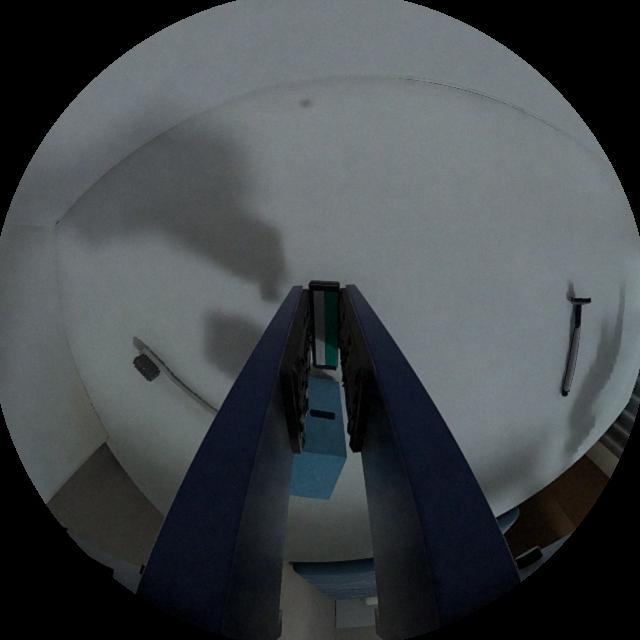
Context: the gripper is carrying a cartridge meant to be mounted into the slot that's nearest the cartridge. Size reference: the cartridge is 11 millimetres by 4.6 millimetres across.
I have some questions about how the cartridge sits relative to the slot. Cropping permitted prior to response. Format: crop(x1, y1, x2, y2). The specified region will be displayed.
crop(260, 280, 450, 470)
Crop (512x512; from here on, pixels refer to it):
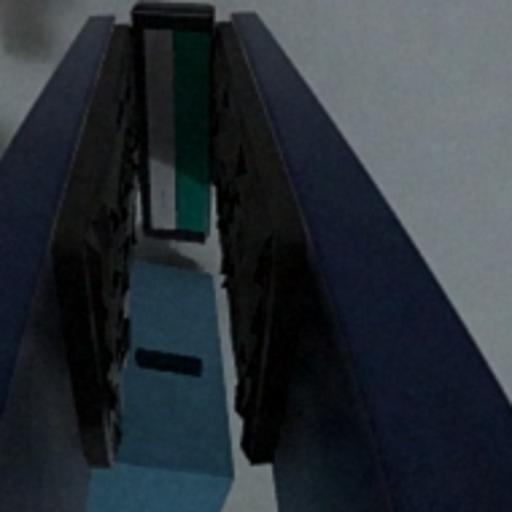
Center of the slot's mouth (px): [169, 362]
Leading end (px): [176, 233]
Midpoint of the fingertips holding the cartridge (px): [174, 105]
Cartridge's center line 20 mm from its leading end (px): [174, 127]
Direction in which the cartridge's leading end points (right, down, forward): [0.03, 0.87, 0.49]
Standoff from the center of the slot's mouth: 24.4 mm
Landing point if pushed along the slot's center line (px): [149, 353]

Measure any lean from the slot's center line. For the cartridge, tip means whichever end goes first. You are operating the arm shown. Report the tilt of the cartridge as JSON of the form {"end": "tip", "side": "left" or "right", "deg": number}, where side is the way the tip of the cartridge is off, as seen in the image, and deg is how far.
{"end": "tip", "side": "right", "deg": 10}

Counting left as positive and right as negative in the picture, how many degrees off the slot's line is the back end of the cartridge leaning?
10°

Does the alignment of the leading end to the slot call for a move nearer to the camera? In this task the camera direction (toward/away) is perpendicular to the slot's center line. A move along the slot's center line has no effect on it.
Yes

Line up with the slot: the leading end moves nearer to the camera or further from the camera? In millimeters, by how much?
Nearer, 1.4 mm

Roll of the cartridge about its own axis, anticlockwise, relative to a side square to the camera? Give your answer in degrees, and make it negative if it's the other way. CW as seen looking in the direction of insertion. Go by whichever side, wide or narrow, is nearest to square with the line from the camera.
-11

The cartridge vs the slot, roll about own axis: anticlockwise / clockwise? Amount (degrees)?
Clockwise, 9°

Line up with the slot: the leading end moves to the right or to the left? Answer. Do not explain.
Right

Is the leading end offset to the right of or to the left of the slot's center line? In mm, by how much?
Left, 3.8 mm

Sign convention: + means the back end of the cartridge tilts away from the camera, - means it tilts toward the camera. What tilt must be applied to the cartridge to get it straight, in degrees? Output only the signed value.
+18

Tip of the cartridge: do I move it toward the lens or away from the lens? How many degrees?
Toward the lens, 18°

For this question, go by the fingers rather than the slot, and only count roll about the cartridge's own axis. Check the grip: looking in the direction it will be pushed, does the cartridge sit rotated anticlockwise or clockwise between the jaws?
It sits rotated clockwise between the jaws.

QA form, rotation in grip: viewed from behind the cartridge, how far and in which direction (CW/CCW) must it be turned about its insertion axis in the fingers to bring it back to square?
12° CCW
